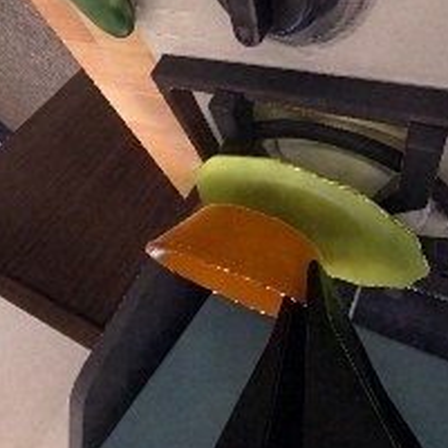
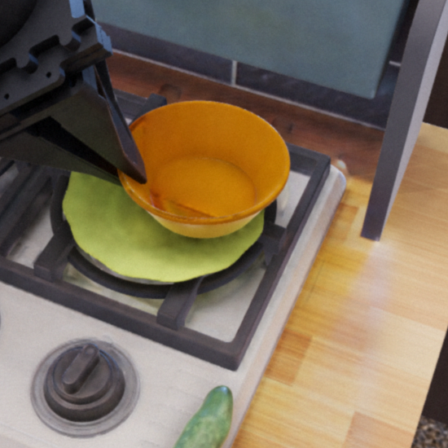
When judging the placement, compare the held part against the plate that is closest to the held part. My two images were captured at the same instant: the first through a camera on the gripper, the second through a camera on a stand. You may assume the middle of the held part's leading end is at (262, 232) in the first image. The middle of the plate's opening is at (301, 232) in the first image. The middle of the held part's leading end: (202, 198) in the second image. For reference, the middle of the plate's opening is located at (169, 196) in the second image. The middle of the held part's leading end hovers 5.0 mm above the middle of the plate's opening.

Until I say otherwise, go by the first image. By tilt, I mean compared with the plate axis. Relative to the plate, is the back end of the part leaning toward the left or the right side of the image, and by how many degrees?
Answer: Toward the right side, 3.6 degrees

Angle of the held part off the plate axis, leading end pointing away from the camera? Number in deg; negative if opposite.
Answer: -2.5

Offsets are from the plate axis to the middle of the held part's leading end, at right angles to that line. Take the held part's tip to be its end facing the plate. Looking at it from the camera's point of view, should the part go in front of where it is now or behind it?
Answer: front

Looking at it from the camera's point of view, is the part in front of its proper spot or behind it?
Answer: behind
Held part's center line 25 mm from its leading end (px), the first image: (239, 288)
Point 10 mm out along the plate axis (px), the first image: (292, 253)
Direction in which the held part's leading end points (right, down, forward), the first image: [0.34, -0.82, 0.45]
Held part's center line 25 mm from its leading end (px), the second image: (202, 159)
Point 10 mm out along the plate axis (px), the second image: (169, 182)
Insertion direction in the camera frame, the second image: [0.01, 0.63, 0.78]
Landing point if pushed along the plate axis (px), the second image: (202, 205)
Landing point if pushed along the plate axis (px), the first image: (267, 223)

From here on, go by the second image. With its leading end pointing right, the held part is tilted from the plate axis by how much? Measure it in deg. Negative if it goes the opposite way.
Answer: 0.8

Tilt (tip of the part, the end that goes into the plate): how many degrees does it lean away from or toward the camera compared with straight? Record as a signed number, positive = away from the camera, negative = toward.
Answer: -4.4°

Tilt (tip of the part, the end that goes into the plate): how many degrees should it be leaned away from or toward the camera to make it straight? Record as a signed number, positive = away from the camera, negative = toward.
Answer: 4.4°
